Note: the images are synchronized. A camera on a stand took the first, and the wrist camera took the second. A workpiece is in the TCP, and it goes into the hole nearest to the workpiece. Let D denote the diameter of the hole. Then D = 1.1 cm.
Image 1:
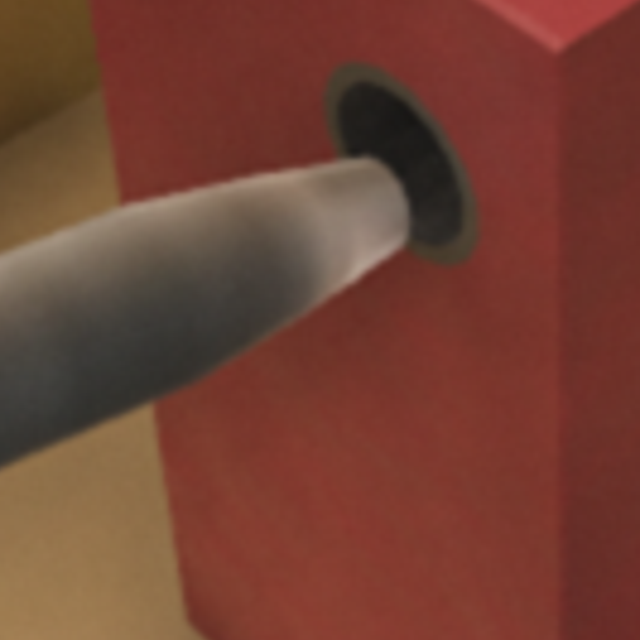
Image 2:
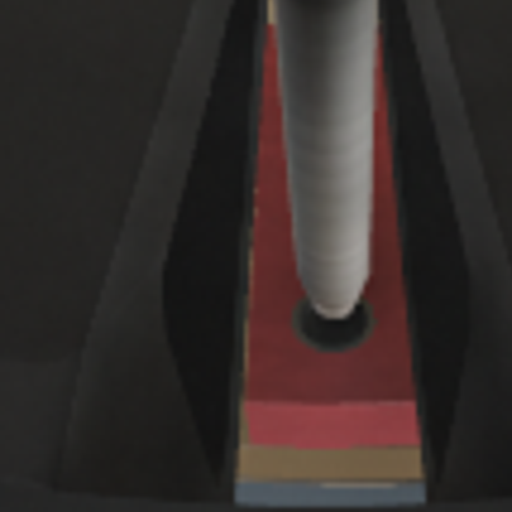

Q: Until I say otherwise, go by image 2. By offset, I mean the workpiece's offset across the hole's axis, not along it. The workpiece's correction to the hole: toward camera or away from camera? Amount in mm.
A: Toward camera, 2.2 mm.

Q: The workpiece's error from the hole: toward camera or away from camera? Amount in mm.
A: Away from camera, 2.2 mm.

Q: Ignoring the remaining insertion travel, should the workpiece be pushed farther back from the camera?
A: No.

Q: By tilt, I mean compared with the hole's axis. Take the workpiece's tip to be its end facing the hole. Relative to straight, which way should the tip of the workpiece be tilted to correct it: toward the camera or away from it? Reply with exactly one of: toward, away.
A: toward

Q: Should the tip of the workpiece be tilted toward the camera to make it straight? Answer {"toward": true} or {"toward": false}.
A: {"toward": true}

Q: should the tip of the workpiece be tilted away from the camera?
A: no
